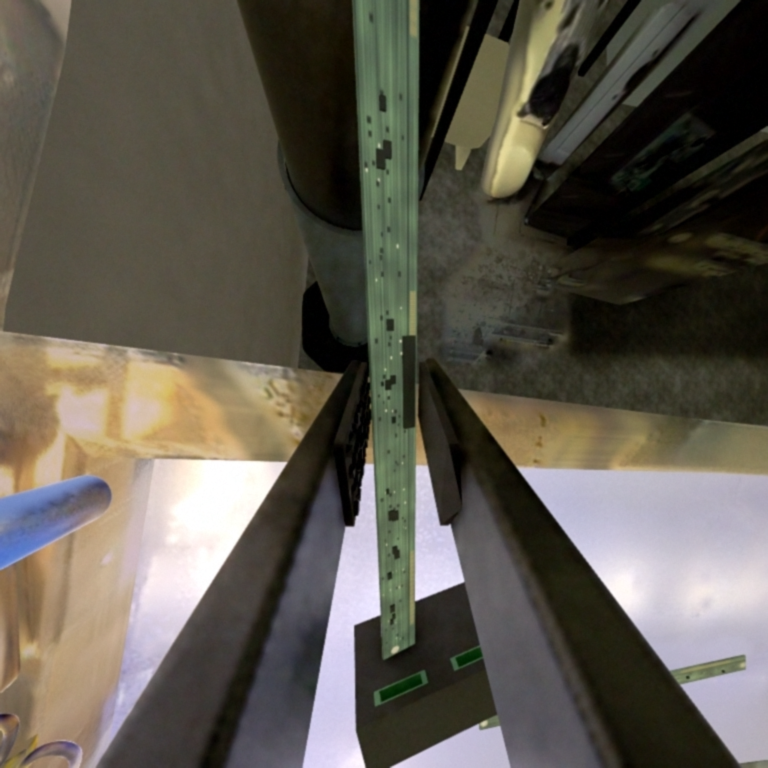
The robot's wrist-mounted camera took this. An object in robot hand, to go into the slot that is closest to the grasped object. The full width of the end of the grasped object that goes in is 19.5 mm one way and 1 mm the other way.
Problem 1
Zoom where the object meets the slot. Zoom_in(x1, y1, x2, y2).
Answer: zoom_in(280, 538, 510, 768)
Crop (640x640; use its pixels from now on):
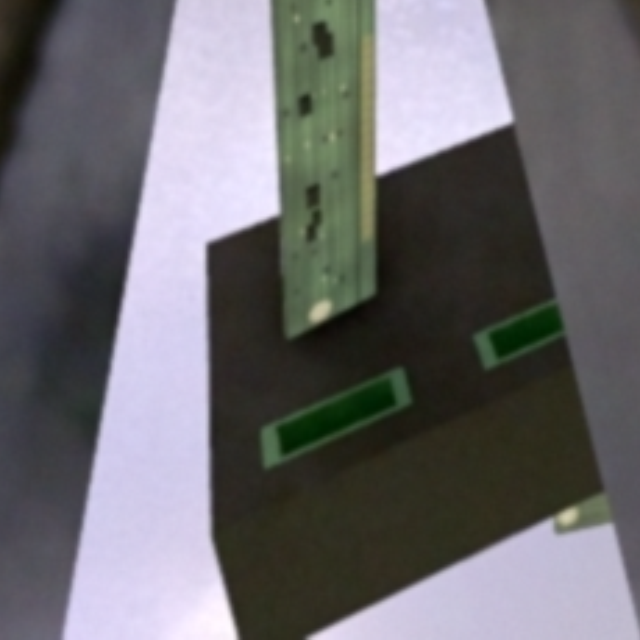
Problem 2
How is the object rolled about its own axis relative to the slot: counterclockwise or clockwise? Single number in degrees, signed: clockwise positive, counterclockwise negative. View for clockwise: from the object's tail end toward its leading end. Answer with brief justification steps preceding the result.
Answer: Across its leading end, its midline runs from (286, 336) to (373, 291)
Matched to the slot, that would run from (284, 326) to (376, 300)
So it's rolled about 9° counterclockwise
Final answer: -9
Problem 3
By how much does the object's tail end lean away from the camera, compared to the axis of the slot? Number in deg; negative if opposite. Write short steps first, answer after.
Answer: Leading end at (330, 313)
50 mm back along its center line: (327, 131)
If it were straight, that would be at (273, 84)
The difference has a component of 55.1 px closer to the camera
At about 4.32 px/mm, that's 55.1 / 4.32 = 12.8 mm
Its tail end leans asin(12.8 / 50) = 15° that way, so its leading end points farther from the camera
Final answer: -15
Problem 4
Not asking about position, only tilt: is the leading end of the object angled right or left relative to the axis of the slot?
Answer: left
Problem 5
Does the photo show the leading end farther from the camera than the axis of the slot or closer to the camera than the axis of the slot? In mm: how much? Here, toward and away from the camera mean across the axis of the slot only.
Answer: 12.2 mm farther
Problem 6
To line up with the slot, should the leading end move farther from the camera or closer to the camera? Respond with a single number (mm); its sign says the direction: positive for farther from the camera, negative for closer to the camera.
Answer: -12.2
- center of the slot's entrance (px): (336, 416)
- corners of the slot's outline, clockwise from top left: (275, 426), (390, 375), (397, 405), (278, 459)
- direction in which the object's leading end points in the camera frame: [0.03, 0.97, 0.25]
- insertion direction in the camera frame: [0.23, 0.97, 0.04]
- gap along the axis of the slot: 3.9 mm
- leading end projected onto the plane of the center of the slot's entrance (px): (335, 330)
